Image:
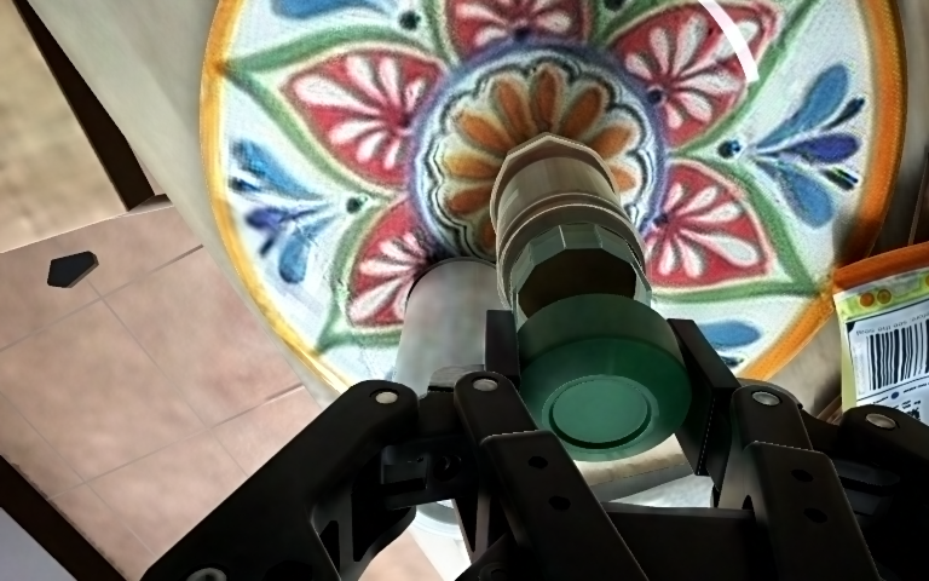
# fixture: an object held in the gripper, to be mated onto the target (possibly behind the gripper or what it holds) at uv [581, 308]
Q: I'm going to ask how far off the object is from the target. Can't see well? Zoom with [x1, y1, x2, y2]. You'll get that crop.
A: [440, 150, 800, 510]
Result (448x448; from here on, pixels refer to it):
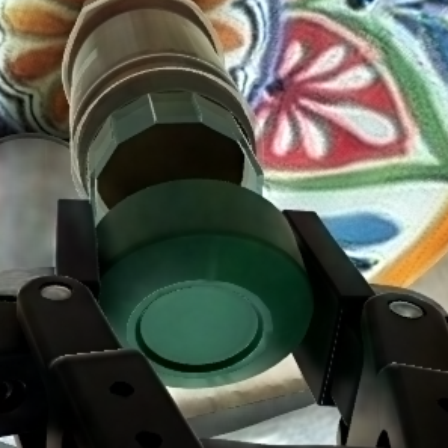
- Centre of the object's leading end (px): (189, 259)
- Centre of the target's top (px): (176, 196)
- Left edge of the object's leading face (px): (89, 277)
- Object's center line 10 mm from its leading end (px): (194, 296)
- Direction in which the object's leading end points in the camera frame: [0.06, -0.61, 0.79]
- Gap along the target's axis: 7.1 mm
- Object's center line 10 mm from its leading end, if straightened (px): (196, 287)
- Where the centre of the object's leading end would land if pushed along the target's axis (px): (184, 240)
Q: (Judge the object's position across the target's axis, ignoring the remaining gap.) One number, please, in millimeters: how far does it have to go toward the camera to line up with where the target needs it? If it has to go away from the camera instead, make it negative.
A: +10.2 mm
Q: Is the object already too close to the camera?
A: No
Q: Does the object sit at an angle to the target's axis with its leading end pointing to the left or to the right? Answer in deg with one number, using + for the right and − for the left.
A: 5
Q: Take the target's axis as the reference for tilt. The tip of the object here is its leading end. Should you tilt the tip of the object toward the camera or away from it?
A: away
